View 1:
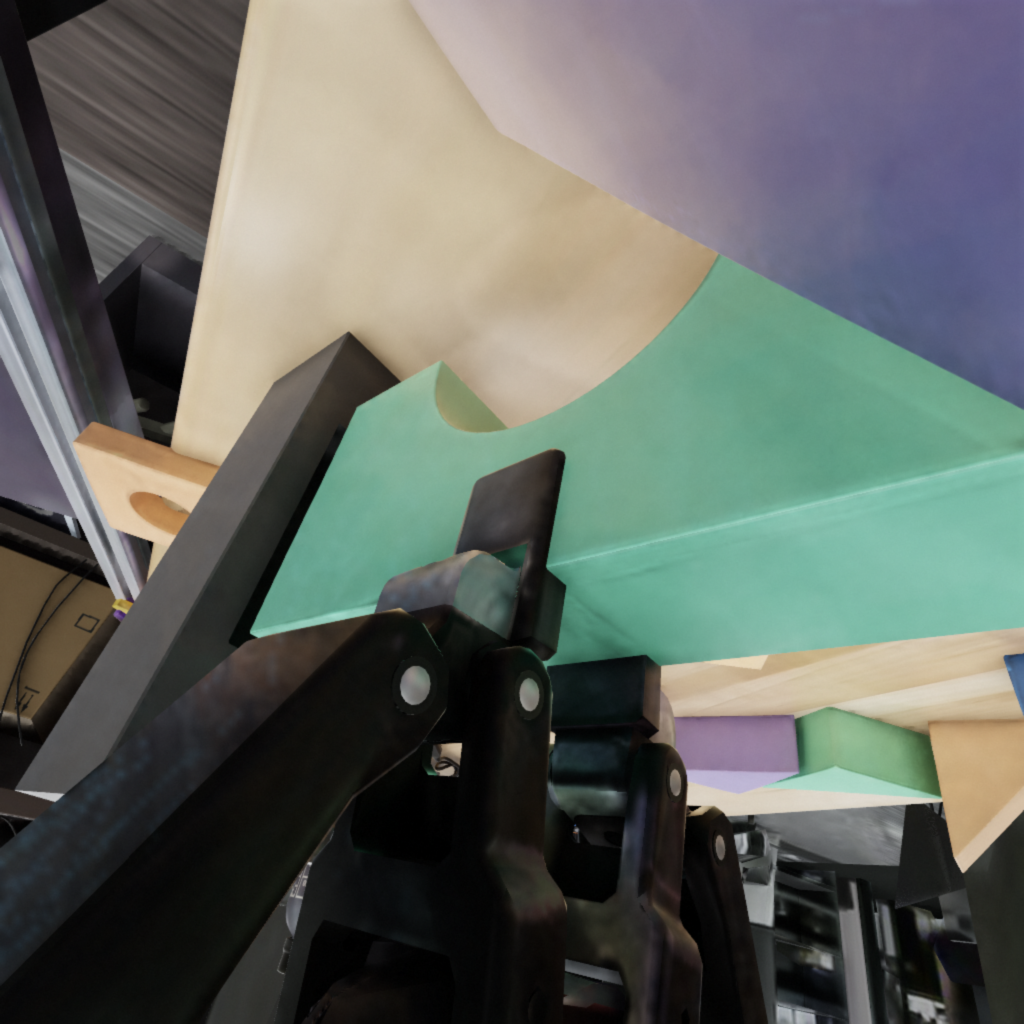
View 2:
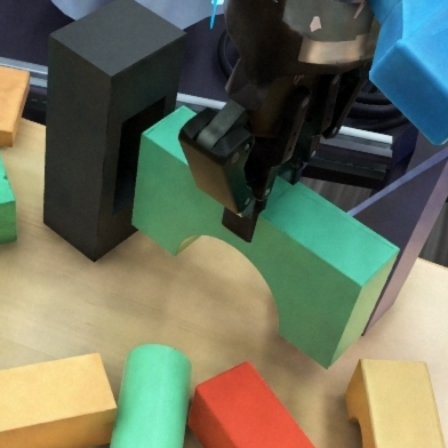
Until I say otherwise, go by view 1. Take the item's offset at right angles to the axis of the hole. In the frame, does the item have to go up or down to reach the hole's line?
It has to go down in the frame.
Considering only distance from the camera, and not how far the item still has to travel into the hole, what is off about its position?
It is too close to the camera
